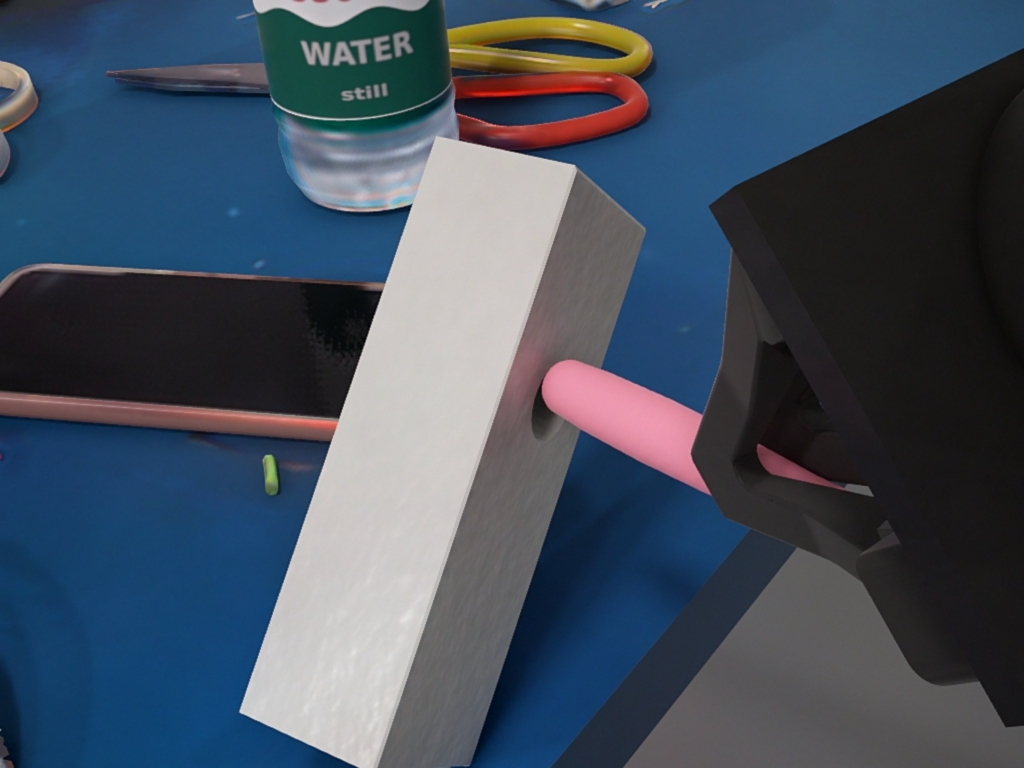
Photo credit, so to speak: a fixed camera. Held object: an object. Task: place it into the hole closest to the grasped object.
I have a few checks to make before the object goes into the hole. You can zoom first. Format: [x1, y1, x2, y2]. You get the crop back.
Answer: [470, 220, 800, 550]
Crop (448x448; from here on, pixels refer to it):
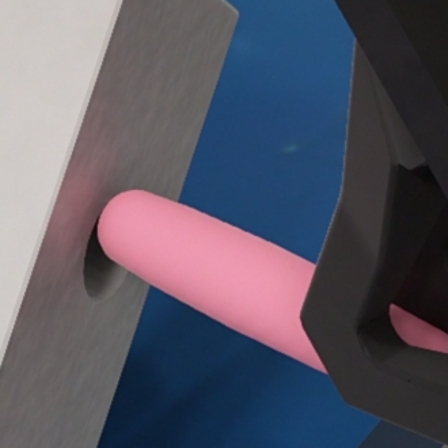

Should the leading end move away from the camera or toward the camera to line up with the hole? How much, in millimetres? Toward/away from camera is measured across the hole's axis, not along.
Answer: 6.9 mm away

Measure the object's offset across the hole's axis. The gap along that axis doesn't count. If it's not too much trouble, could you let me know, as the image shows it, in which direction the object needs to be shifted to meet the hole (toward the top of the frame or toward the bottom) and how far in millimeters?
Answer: Toward the bottom of the frame, 4.2 mm

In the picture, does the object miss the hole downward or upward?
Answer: It misses upward in the picture.

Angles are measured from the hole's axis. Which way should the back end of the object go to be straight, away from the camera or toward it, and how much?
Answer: Away from the camera, 21 degrees.

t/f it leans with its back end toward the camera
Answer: true

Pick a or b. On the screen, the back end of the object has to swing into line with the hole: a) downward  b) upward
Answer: b

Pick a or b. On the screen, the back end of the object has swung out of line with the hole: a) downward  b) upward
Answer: a

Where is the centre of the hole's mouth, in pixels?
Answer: (112, 247)

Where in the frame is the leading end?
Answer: (124, 223)

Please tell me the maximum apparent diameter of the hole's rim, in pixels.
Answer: 113

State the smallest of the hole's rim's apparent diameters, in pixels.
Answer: 48

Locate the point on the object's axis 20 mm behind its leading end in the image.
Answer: (208, 264)

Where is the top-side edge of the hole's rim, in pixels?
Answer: (128, 193)

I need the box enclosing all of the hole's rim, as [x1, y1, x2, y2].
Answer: [83, 192, 140, 302]

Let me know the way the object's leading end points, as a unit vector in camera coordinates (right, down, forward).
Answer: [-0.60, -0.30, 0.74]

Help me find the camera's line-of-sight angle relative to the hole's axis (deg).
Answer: 65

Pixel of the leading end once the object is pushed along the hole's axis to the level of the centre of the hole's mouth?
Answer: (101, 216)

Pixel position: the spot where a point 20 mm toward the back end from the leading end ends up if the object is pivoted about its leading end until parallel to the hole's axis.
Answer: (239, 256)

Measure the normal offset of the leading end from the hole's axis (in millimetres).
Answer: 8.1
